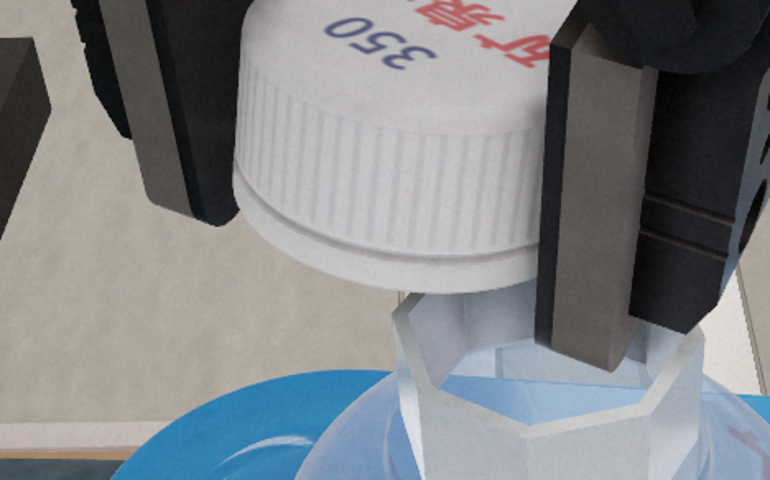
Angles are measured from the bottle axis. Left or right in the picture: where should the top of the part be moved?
Left
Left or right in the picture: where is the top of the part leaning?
Right
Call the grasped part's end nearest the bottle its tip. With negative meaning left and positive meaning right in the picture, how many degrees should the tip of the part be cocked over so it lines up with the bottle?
9°
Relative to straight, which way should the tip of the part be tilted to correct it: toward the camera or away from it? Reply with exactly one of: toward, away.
away
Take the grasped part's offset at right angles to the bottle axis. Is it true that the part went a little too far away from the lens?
Yes
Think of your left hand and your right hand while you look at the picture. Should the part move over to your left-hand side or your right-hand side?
It should move over to the right-hand side.
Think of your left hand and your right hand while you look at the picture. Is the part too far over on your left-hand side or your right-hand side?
It's too far over on the left-hand side.
